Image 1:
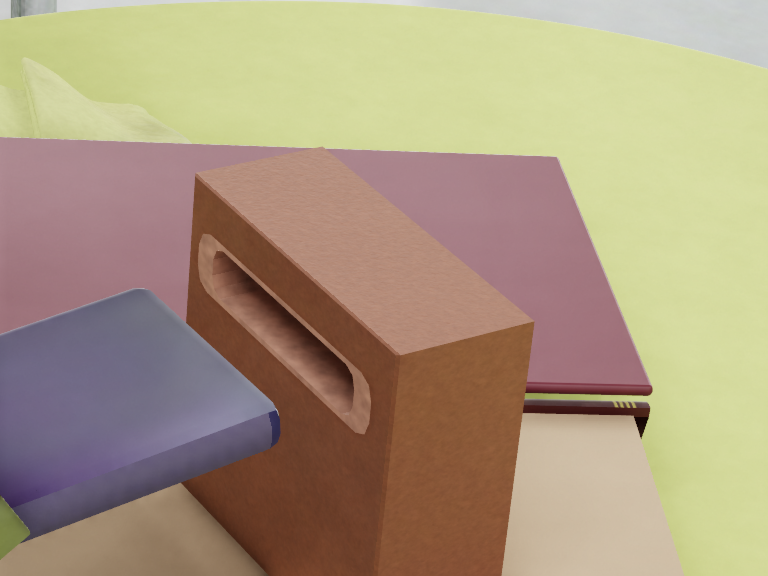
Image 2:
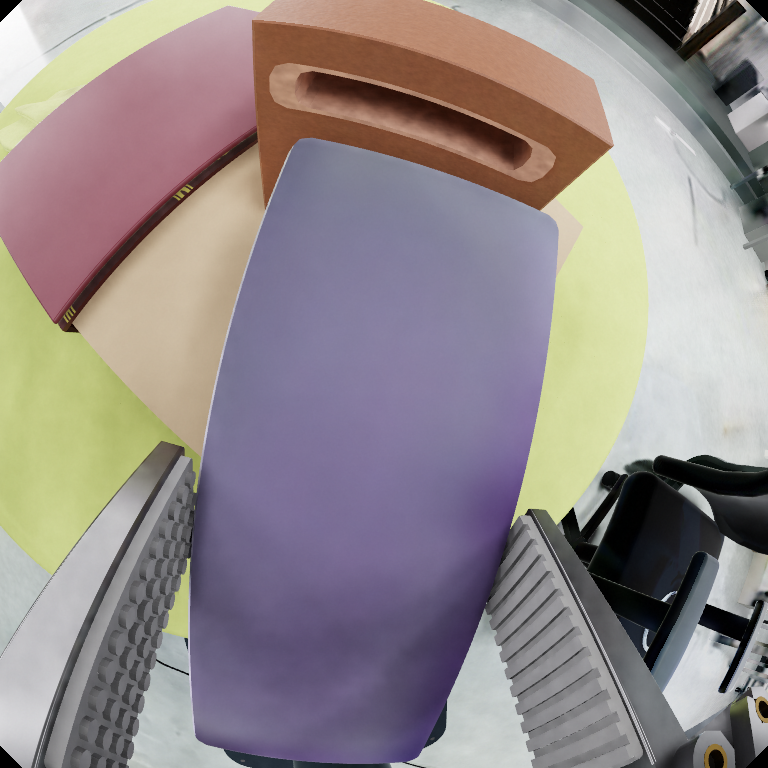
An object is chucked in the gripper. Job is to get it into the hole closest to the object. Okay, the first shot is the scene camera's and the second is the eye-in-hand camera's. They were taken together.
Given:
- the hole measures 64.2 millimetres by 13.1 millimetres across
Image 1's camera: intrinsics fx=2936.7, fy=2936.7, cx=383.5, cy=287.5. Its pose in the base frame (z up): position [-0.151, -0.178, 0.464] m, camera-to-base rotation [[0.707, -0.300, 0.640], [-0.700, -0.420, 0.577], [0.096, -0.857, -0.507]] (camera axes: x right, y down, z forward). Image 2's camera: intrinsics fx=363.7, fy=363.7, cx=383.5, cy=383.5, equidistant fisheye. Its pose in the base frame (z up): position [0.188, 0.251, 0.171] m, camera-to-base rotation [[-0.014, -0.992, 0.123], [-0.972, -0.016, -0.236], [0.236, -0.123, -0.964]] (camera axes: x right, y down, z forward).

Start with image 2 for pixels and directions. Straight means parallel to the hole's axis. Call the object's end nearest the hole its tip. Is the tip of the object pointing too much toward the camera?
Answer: Yes
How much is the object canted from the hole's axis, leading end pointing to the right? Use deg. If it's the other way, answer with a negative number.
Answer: 0.5
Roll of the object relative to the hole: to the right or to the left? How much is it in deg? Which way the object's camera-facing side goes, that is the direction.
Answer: left, 0.9 degrees
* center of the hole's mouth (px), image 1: (280, 330)
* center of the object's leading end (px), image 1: (215, 360)
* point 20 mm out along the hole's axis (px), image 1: (205, 348)
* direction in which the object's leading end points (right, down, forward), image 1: [0.84, -0.30, 0.45]
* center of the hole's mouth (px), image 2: (415, 116)
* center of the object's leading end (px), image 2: (433, 177)
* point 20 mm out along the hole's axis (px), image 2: (402, 167)
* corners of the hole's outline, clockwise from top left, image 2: (296, 68), (538, 147), (514, 174), (294, 105)
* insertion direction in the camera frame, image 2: [0.20, -0.97, 0.17]
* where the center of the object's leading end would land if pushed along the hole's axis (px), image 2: (443, 122)
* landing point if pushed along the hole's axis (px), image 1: (296, 340)
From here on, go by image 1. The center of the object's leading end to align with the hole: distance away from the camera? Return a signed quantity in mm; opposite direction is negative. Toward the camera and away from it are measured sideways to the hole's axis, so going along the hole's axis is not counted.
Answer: 6.5
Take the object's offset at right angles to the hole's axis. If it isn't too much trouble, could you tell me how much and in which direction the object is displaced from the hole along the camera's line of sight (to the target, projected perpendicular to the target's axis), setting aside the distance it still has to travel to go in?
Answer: 6.5 mm toward the camera
